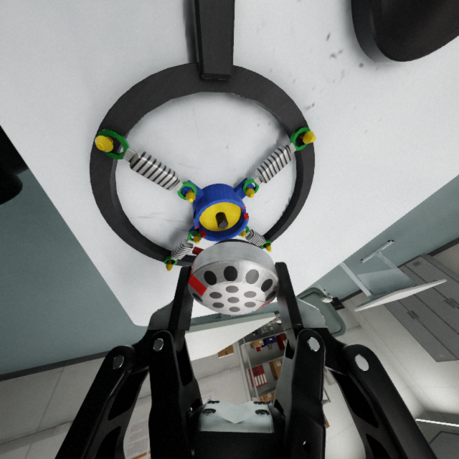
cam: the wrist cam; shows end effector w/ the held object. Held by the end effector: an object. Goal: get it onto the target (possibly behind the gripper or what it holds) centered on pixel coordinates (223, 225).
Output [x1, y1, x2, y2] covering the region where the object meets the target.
[170, 210, 280, 320]
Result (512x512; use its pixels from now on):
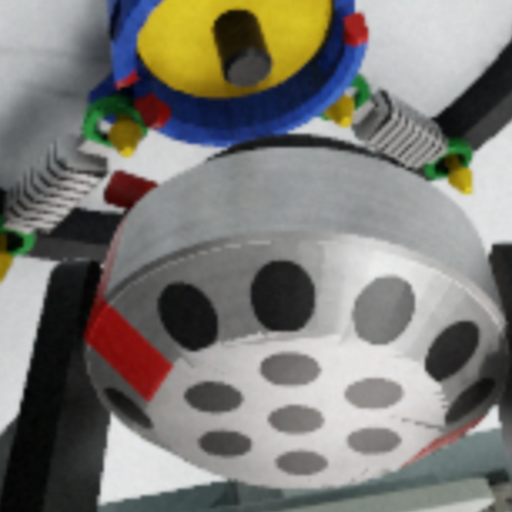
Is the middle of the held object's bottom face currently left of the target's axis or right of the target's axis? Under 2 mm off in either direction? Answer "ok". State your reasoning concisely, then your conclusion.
Leading end at (295, 230), target at (248, 71)
Gap along the axis ≈ 43.8 mm
Pushed straight on, it lands at (248, 71)
Its miss has a component of 0.1 px left
Scale that way ≈ 4.36 px/mm
Offset = 0.1 / 4.36 = 0.0 mm
Answer: ok
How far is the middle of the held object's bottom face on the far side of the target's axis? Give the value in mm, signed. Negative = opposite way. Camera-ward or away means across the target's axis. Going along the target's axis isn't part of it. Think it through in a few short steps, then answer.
Leading end at (295, 230), target at (248, 71)
Gap along the axis ≈ 43.8 mm
Pushed straight on, it lands at (248, 71)
Its miss has a component of 0.4 px towards the camera
Scale that way ≈ 3.11 px/mm
Offset = 0.4 / 3.11 = 0.1 mm
Answer: -0.1
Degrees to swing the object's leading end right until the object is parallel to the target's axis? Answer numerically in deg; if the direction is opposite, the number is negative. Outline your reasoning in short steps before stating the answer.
Leading end at (295, 230)
30 mm back along its center line: (296, 385)
If it were straight, that would be at (344, 395)
The difference has a component of 43.0 px left
At about 6.7 px/mm, that's 43.0 / 6.7 = 6.4 mm
Its tail end leans asin(6.4 / 30) = 12° that way, so its leading end points right
Answer: -12
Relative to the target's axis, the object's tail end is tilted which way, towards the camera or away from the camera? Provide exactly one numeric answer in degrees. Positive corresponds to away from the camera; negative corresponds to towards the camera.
-12
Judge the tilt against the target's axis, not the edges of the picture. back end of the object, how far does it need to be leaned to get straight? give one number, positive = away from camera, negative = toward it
+12°
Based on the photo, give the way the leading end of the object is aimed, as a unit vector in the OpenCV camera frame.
[0.02, -0.58, 0.81]
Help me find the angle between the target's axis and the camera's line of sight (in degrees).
44°
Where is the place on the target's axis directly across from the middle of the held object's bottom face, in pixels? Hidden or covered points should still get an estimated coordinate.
(296, 231)
